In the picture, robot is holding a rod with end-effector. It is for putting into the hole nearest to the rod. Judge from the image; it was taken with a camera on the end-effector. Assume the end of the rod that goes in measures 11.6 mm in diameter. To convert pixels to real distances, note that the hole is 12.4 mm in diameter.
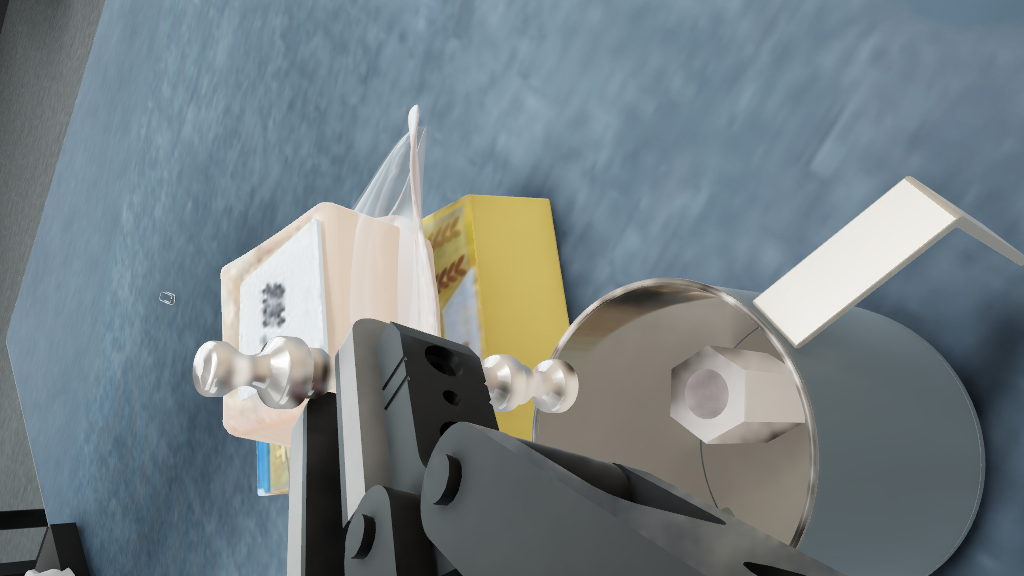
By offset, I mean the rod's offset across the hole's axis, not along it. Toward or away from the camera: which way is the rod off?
Away from the camera

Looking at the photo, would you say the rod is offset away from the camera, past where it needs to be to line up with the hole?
Yes
